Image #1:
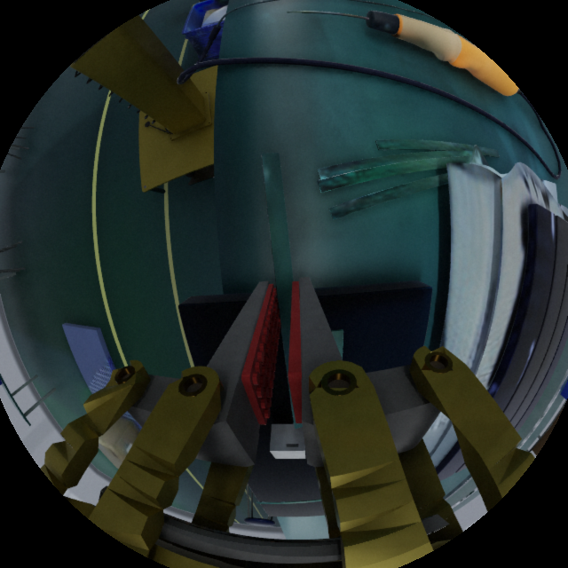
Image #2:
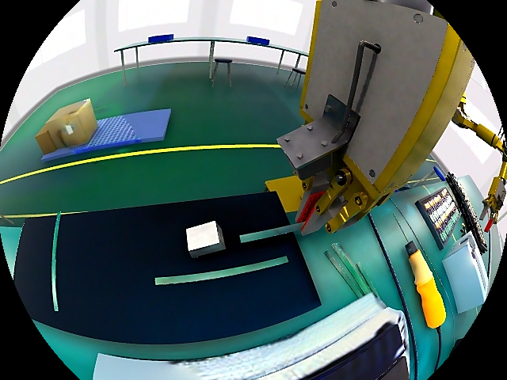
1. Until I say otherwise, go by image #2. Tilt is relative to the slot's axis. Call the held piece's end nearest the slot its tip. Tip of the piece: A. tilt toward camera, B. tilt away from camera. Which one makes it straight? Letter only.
B
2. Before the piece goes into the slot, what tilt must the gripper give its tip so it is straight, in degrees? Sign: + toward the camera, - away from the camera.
-19.7°
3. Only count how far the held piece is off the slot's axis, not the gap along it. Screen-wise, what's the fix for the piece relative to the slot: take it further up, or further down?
Take it further up on the screen.
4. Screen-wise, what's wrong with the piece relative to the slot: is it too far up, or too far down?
It's too far down on the screen.
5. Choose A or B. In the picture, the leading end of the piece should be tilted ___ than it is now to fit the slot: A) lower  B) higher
A
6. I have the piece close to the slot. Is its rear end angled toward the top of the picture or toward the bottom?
Bottom
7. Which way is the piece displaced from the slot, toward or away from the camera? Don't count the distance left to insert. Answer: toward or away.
away
